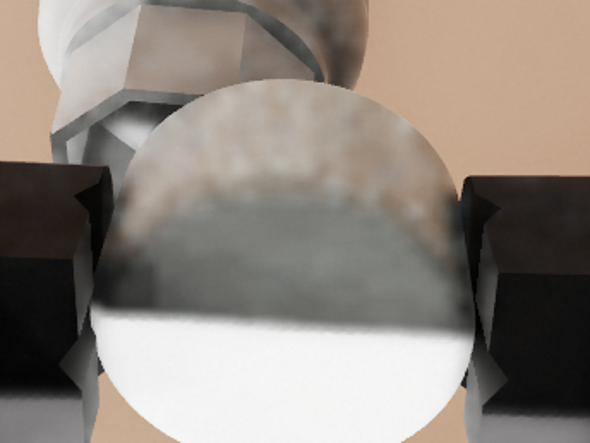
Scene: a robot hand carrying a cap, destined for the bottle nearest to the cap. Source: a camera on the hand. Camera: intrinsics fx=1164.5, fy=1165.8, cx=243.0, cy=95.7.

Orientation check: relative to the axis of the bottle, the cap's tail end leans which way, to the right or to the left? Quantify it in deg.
Left, 1°
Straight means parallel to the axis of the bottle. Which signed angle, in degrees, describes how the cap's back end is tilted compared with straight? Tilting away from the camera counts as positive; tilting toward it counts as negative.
-15°
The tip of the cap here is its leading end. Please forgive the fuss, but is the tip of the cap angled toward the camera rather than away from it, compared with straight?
No
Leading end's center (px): (288, 227)
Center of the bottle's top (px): (179, 182)
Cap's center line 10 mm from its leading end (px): (282, 302)
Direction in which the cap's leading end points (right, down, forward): [0.08, -0.50, 0.86]
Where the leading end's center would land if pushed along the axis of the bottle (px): (290, 190)
